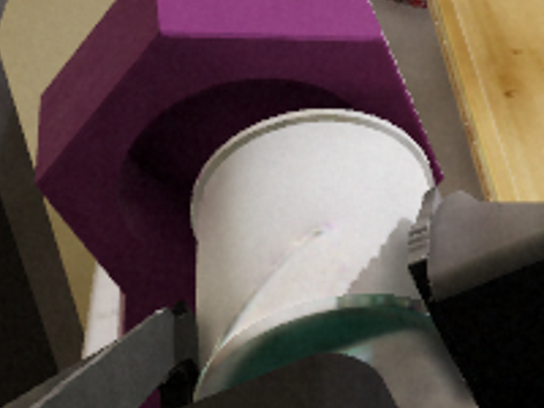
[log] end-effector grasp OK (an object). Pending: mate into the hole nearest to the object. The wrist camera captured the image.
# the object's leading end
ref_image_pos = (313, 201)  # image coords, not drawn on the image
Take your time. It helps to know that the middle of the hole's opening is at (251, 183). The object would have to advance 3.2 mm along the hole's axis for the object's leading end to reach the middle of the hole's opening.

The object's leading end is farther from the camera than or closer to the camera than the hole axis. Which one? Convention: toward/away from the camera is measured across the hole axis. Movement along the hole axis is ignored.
Farther

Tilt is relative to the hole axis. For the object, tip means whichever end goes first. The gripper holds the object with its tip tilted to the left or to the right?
The tip is tilted to the right.

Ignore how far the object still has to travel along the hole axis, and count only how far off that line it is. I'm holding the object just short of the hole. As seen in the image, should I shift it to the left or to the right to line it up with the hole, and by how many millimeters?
To the left, 11.2 mm

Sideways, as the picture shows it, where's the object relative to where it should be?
Too far right

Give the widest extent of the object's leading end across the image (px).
243

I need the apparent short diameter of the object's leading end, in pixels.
172

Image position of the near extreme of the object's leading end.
(295, 110)

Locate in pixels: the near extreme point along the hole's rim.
(226, 82)

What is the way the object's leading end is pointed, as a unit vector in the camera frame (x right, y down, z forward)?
[-0.15, -0.58, 0.80]

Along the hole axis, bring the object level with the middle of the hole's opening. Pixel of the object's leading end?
(310, 189)
